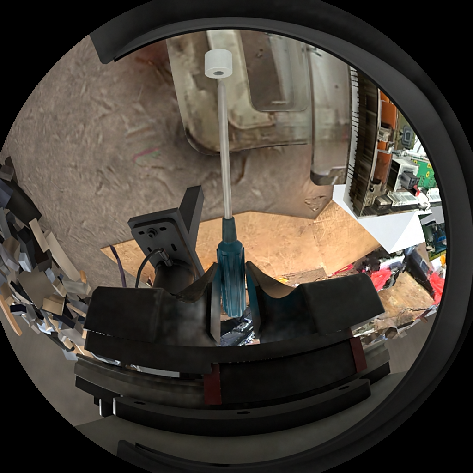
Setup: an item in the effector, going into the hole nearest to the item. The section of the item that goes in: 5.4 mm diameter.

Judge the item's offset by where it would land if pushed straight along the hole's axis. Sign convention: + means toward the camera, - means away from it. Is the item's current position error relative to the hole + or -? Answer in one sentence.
The error is +.

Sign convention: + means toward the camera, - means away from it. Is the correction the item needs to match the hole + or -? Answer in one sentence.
The correction is -.

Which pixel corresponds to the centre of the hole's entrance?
(218, 73)

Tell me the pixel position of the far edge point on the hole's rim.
(218, 75)

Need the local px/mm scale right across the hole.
1.5

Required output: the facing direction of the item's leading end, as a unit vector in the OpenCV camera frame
[-0.04, -0.89, -0.46]

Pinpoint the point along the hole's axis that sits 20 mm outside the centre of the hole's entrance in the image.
(219, 97)

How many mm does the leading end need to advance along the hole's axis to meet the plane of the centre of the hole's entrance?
10.1 mm

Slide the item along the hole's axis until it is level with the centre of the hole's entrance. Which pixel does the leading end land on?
(221, 67)
